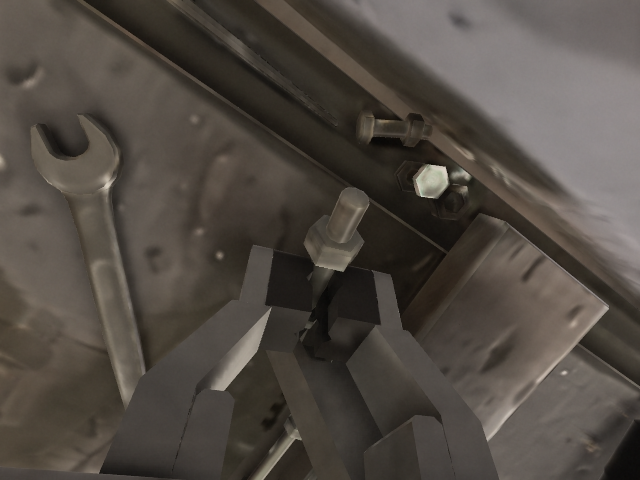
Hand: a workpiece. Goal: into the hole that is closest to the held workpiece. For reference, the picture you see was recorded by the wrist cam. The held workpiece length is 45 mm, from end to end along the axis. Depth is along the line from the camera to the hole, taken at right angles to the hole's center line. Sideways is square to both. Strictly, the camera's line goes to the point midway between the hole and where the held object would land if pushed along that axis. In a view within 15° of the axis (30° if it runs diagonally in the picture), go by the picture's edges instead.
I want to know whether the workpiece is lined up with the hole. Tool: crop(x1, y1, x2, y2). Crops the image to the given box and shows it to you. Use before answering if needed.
crop(210, 150, 450, 390)
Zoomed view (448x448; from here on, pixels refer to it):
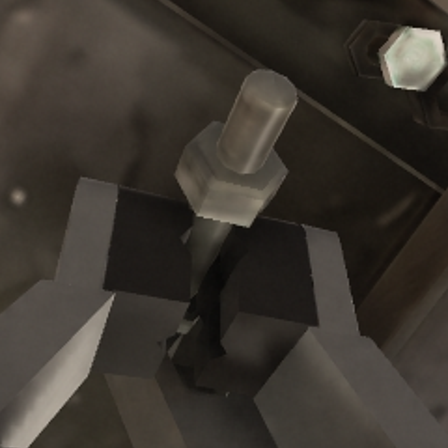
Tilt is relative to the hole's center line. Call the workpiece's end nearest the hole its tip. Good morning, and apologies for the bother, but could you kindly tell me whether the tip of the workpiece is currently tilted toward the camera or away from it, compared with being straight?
Away
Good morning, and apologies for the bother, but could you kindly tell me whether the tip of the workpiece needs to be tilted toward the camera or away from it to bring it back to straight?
Toward
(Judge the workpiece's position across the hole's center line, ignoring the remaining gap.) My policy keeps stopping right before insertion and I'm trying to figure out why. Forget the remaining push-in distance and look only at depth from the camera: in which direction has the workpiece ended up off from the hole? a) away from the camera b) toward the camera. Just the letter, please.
a
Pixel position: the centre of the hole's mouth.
x=207, y=358
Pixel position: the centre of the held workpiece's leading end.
x=168, y=300
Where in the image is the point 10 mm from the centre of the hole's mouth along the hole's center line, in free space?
x=227, y=326
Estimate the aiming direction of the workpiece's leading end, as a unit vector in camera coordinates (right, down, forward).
[-0.29, 0.65, 0.71]
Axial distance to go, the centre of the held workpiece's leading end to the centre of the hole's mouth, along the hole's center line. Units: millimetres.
7.1 mm
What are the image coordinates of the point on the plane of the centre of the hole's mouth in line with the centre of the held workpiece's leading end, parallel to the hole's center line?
x=157, y=323
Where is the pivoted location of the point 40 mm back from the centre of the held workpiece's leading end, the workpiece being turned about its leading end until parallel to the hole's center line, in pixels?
x=256, y=102
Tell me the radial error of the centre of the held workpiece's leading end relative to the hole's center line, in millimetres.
9.8 mm
